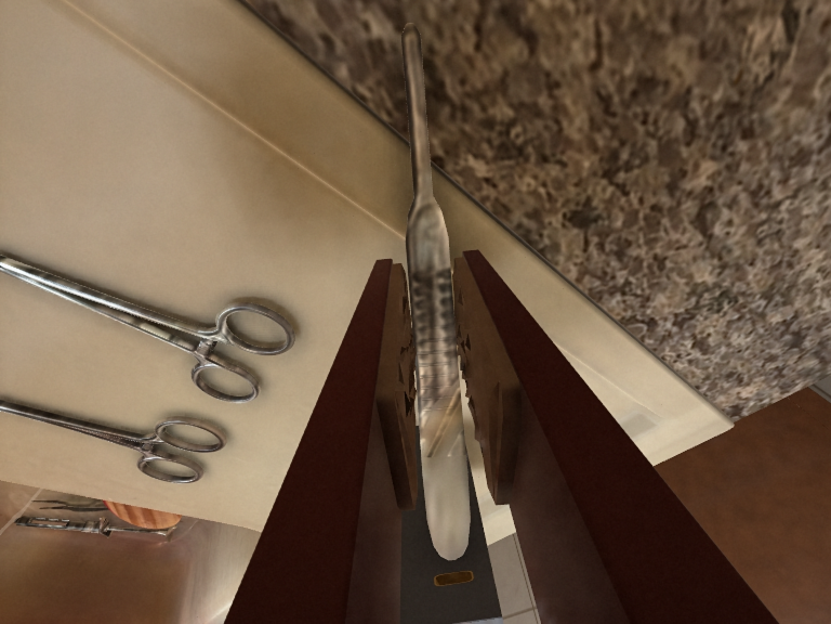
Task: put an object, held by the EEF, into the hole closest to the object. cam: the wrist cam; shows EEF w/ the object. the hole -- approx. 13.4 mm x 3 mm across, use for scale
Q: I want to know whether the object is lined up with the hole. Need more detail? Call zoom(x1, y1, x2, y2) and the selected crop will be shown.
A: zoom(350, 444, 530, 624)
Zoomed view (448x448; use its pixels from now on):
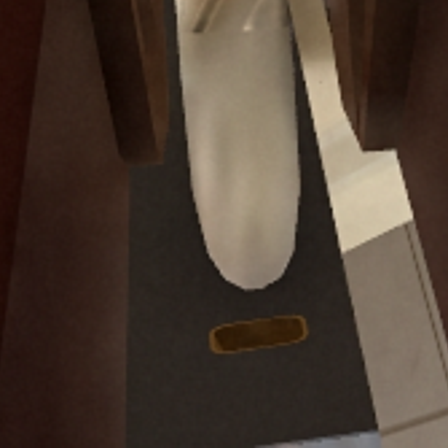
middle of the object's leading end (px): (253, 284)
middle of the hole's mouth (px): (258, 334)
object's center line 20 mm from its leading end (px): (244, 163)
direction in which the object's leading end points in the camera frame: [0.09, 0.95, 0.31]
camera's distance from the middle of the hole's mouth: 15.2 cm
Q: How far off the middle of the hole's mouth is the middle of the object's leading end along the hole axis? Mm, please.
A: Hard to tell when looking along the axis: probably 22 to 39 mm. A side view would help.
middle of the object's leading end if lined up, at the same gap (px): (226, 266)
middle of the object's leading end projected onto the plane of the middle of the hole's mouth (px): (281, 350)
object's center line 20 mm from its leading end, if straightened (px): (228, 224)
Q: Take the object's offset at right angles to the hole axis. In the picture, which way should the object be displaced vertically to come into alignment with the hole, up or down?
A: Up
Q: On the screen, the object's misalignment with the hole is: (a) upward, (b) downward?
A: (b) downward
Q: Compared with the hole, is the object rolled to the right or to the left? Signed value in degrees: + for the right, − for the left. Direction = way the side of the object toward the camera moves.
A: -3
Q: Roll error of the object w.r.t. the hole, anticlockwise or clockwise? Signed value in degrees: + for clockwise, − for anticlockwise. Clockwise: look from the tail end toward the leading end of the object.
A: 3
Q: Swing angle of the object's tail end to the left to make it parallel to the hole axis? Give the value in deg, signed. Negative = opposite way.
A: 6
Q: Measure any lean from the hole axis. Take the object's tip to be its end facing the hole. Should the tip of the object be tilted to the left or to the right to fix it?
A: The tip should be tilted to the right.
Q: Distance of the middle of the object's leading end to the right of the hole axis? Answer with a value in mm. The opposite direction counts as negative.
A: 3.2
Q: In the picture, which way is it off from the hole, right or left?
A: right
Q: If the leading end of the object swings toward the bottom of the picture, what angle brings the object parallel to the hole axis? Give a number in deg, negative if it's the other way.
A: -18
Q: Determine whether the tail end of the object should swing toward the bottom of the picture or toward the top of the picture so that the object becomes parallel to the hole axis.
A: down
